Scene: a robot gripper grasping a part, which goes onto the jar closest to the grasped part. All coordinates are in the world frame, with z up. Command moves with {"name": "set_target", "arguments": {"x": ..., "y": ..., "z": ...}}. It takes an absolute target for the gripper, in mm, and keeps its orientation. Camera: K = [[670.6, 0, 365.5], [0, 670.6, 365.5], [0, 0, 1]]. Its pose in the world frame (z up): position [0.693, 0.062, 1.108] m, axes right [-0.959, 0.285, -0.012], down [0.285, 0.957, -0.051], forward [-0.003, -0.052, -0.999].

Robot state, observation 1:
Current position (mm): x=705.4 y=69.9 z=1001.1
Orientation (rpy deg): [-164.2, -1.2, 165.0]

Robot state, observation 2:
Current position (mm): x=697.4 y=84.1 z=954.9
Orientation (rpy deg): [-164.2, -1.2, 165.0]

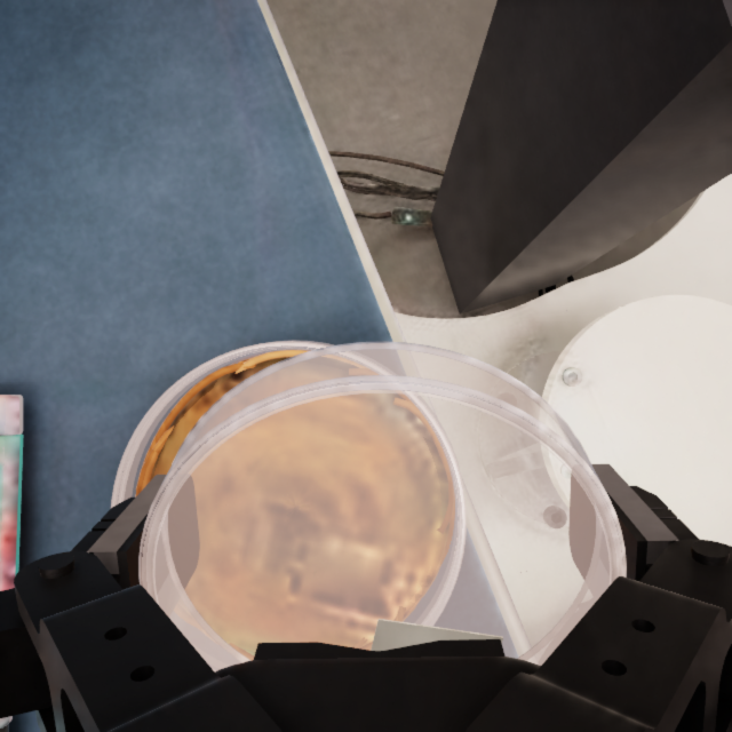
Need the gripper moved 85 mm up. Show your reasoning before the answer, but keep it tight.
Now at x=697.4 y=84.1 z=954.9
Move by x=0.0 y=0.0 z=85.0
x: 697.4 + 0.0 = 697.4
y: 84.1 + 0.0 = 84.1
z: 954.9 + 85.0 = 1039.9
Answer: {"name": "set_target", "arguments": {"x": 697.4, "y": 84.1, "z": 1039.9}}
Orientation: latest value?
[-164.2, -1.2, 165.0]
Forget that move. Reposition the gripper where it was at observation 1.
{"name": "set_target", "arguments": {"x": 705.4, "y": 69.9, "z": 1001.1}}
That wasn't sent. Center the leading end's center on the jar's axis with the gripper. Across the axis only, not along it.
{"name": "set_target", "arguments": {"x": 717.0, "y": 77.7, "z": 954.9}}
